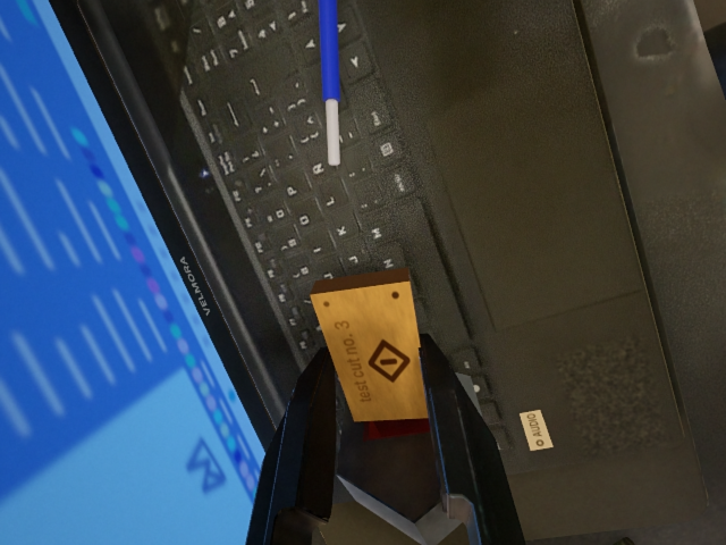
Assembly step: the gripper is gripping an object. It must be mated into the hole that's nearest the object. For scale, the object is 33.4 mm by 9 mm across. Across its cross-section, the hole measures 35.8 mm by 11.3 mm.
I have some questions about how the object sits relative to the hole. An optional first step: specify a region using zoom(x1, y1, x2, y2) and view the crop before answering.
zoom(200, 200, 480, 480)
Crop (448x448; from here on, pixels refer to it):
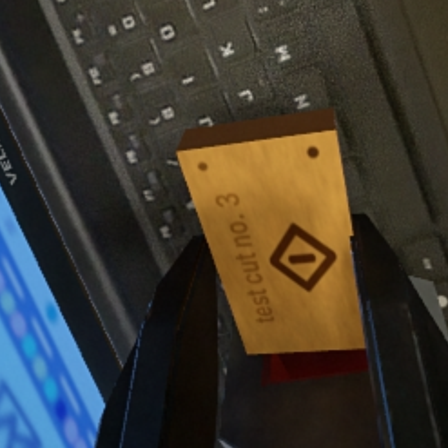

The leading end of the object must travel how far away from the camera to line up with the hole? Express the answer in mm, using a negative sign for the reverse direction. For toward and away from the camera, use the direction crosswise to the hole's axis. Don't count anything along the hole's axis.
-2.6

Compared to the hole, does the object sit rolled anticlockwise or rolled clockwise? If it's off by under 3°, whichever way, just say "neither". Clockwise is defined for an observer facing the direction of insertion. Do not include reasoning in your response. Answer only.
neither

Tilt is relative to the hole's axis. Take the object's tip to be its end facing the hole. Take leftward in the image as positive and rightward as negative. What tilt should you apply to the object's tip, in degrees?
-7°

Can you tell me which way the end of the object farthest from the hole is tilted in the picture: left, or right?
Right

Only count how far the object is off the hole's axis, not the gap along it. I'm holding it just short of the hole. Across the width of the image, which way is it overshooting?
To the left.

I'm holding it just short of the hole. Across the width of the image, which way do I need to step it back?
To the right.

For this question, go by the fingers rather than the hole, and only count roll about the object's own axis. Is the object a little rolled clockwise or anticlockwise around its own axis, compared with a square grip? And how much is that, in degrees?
1° clockwise
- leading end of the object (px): (308, 336)
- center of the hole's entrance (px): (331, 353)
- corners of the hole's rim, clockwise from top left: (271, 344), (392, 325), (399, 364), (270, 381)
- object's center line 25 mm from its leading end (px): (292, 273)
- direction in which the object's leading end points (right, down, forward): [0.21, 0.85, 0.48]
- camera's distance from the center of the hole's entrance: 15.1 cm

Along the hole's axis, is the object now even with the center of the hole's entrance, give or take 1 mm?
no
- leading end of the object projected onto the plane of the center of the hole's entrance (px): (315, 352)
